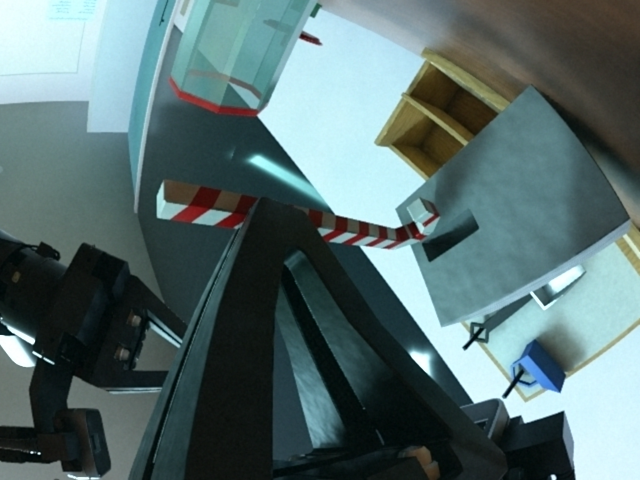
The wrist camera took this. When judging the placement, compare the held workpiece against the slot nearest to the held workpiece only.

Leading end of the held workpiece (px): [423, 230]
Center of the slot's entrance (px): [448, 236]
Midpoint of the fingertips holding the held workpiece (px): [275, 222]
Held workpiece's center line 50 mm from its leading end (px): [338, 208]
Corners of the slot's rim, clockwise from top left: [421, 243], [469, 207], [480, 228], [429, 263]
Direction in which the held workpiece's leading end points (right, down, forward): [0.73, 0.10, 0.67]
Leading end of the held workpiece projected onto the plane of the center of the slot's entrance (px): [431, 231]
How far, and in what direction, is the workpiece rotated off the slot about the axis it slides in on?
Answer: 3 degrees counterclockwise
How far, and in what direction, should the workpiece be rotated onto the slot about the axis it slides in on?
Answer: 3 degrees clockwise
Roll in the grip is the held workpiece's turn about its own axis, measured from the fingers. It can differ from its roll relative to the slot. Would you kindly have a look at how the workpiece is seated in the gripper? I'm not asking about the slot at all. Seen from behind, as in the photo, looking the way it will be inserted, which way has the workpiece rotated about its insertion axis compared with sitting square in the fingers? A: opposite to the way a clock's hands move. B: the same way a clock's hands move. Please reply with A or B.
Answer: A
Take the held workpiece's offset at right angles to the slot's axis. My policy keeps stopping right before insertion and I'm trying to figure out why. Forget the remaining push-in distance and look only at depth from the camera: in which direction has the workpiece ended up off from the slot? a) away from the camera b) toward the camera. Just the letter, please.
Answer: a
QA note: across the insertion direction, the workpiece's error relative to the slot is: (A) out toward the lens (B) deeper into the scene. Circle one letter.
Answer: B
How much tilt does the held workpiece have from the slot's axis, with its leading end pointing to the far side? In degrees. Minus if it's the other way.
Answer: 9
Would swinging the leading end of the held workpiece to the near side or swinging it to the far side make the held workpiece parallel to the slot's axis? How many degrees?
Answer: Near side, 9 degrees
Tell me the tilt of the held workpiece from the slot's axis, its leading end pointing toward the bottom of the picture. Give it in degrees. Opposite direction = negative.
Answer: 4
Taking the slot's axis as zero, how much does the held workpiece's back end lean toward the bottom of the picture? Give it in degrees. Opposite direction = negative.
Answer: -4
